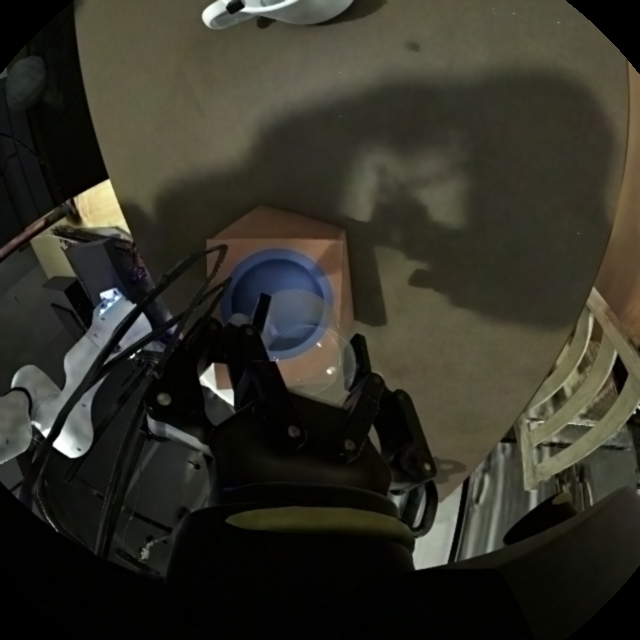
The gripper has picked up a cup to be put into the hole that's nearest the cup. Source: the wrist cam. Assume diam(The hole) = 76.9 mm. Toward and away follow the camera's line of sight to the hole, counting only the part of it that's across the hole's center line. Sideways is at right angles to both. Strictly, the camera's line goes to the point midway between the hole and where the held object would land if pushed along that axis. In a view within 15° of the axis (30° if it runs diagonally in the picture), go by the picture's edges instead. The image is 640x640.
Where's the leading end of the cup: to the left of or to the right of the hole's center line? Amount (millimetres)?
right, 0.8 mm
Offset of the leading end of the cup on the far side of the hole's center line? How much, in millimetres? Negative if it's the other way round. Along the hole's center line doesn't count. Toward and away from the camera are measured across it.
25.8
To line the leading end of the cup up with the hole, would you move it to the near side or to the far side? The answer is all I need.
near side
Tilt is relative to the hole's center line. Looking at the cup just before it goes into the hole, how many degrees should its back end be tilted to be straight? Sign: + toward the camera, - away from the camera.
-6.4°
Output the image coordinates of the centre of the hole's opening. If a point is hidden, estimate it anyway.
(278, 306)
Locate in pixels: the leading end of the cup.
(293, 336)
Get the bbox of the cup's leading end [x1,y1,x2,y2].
[246, 288, 339, 380]
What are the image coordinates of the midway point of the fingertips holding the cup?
(308, 319)
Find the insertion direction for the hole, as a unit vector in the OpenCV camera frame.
[-0.25, -0.25, 0.94]
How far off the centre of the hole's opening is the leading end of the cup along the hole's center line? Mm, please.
Unclear when looking along the axis: about 4 to 27 mm. A side view would settle it.
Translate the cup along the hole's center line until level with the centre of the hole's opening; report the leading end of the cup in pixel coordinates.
(292, 333)
